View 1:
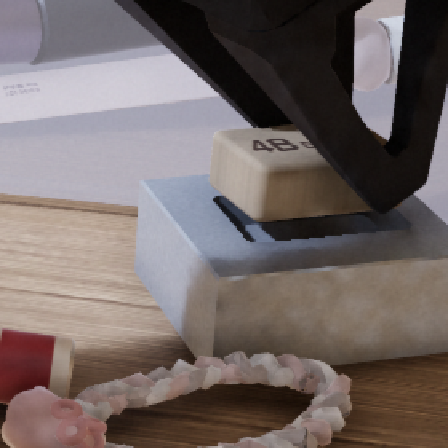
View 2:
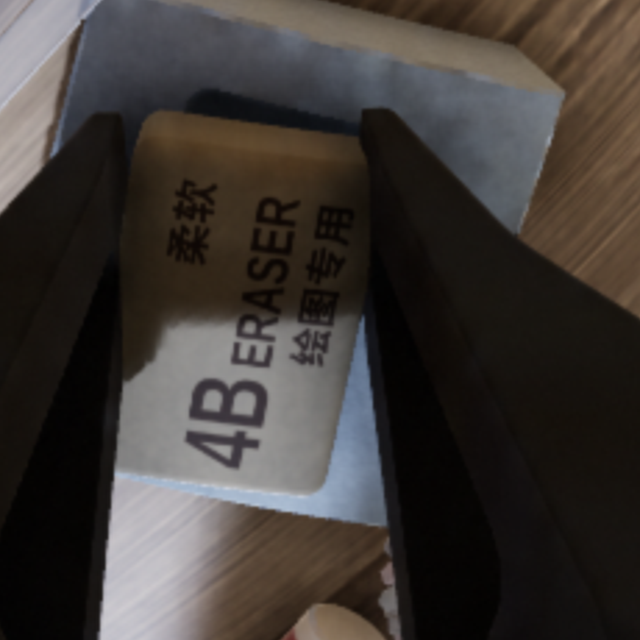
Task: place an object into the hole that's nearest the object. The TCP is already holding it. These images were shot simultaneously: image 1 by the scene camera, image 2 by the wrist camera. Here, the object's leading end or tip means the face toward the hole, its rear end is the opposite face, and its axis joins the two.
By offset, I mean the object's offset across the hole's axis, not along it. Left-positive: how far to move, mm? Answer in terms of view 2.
-3 mm
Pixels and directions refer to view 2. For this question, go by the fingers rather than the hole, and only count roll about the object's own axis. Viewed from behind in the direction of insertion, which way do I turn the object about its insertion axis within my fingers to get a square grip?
Anticlockwise
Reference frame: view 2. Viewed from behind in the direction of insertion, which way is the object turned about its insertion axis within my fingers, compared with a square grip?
Clockwise
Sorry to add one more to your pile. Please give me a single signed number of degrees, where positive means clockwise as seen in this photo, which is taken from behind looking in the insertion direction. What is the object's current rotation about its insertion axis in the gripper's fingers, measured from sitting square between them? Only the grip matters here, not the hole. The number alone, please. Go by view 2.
10
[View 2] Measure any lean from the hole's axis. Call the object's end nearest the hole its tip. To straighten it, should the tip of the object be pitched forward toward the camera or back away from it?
The tip should be pitched forward toward the camera.
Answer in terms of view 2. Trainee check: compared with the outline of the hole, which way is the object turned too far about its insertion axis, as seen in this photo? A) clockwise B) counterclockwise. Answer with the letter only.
B
